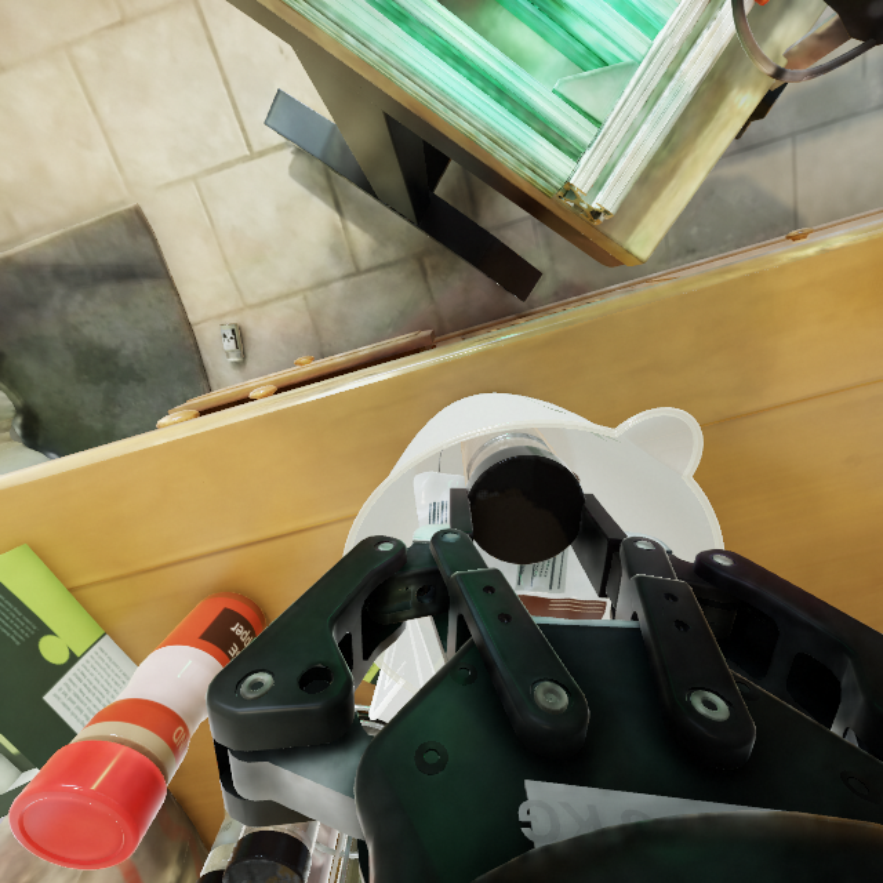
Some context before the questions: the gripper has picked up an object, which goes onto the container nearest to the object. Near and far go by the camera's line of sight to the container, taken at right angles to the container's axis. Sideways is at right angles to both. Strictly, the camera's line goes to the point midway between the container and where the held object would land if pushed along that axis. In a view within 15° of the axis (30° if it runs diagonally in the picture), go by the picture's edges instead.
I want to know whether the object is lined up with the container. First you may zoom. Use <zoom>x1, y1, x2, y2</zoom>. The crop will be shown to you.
<zoom>420, 440, 630, 650</zoom>
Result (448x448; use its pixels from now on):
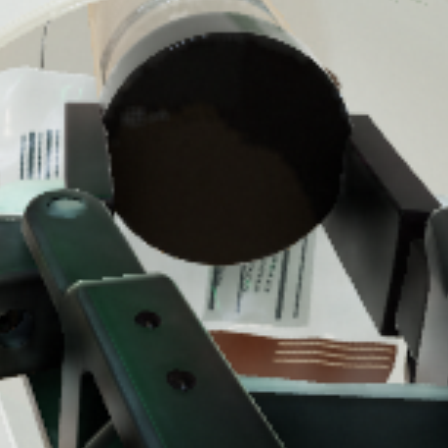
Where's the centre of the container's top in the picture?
(202, 87)
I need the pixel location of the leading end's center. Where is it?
(214, 125)
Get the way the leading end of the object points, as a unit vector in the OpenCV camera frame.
[0.02, -0.28, 0.96]
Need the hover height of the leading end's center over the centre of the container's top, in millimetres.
17
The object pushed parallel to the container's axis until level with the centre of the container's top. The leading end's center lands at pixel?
(200, 90)
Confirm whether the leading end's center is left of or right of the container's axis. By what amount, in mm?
1 mm left
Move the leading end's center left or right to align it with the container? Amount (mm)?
1 mm right
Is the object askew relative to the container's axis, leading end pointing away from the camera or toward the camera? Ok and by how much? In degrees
1° away
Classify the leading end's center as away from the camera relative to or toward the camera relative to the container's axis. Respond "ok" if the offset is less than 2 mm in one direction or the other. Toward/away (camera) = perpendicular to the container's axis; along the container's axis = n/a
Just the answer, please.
ok
